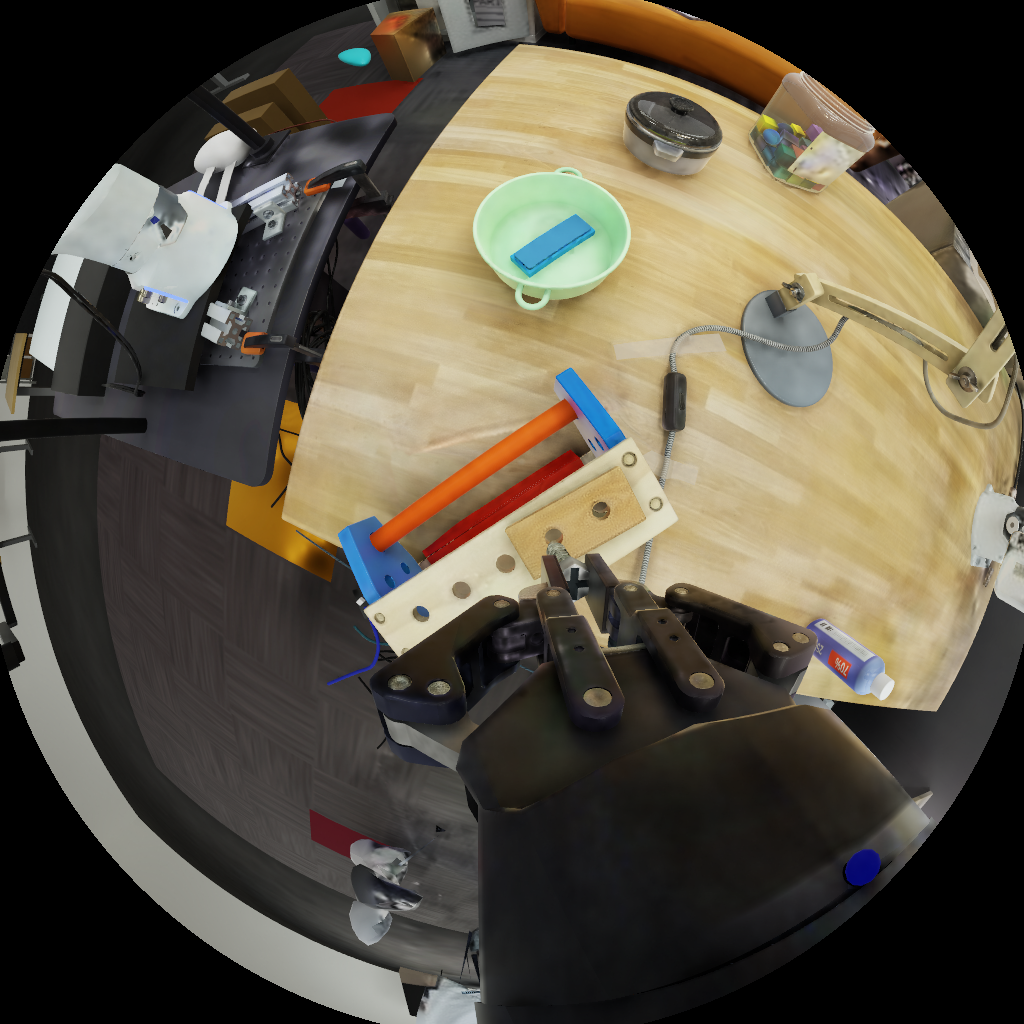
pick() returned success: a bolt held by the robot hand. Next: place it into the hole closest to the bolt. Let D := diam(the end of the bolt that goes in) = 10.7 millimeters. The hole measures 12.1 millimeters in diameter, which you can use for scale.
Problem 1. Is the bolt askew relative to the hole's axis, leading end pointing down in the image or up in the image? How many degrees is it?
up, 5 degrees
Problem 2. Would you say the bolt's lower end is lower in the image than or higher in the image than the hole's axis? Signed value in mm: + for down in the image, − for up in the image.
-3
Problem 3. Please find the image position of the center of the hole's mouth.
(553, 537)
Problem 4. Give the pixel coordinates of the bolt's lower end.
(553, 546)
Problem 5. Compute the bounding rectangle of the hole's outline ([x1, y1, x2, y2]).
[544, 528, 562, 546]
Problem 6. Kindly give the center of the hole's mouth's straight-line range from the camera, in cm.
24.7 cm
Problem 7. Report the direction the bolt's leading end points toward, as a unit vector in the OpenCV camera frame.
[-0.08, -0.24, 0.97]
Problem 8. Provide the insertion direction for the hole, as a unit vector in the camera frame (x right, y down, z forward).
[0.08, -0.16, 0.98]
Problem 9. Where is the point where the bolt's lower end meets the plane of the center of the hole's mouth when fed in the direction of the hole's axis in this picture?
(551, 533)
